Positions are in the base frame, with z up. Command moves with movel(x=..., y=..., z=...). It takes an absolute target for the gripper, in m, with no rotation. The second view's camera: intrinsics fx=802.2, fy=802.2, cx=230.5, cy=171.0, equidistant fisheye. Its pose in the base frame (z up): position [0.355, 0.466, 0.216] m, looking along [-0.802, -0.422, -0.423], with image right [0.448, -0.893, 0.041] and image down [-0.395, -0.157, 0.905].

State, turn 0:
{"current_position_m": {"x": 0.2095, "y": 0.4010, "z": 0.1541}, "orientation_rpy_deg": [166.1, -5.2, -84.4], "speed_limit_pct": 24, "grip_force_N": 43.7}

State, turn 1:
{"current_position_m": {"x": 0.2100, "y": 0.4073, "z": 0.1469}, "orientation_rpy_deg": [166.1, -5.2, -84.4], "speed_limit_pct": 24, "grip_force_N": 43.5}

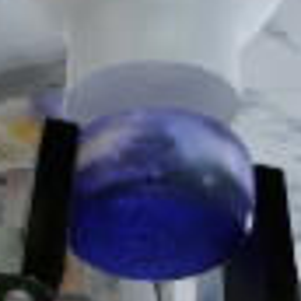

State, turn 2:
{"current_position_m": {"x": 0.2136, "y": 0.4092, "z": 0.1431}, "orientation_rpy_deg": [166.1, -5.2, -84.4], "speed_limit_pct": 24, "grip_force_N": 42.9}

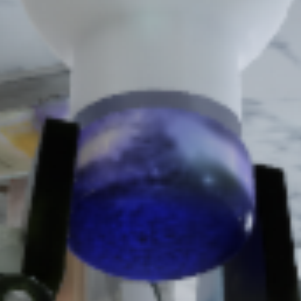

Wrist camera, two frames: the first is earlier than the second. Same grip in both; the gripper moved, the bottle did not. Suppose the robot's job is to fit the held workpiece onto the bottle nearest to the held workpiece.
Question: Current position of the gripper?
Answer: {"x": 0.2136, "y": 0.4092, "z": 0.1431}

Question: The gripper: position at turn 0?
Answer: {"x": 0.2095, "y": 0.4010, "z": 0.1541}
